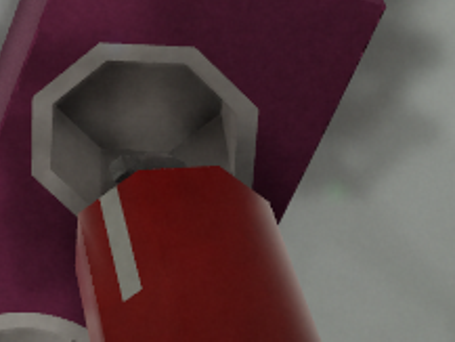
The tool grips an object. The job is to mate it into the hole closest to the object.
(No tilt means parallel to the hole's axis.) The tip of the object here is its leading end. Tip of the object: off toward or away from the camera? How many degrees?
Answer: Toward, 13.6°
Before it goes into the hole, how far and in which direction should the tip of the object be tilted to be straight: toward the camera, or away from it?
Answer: 13.6° away from the camera
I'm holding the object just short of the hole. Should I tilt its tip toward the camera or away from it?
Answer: Away from the camera.
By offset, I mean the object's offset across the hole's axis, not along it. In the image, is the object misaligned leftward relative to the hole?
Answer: No
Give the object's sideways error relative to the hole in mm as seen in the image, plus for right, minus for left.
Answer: +1.5 mm
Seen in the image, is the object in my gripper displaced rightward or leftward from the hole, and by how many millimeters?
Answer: Rightward, 1.5 mm
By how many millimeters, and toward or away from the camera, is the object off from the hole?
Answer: 4.9 mm away from the camera.
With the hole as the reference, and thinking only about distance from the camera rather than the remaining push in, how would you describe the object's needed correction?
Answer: Closer to the camera
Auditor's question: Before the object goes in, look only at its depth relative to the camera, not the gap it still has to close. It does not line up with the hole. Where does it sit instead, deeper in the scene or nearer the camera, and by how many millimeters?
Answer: Deeper in the scene, 4.9 mm
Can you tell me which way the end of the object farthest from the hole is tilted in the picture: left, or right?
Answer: Right
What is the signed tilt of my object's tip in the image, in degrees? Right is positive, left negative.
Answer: -8.7°
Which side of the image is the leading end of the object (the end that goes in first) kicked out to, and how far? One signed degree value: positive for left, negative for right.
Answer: 8.7°
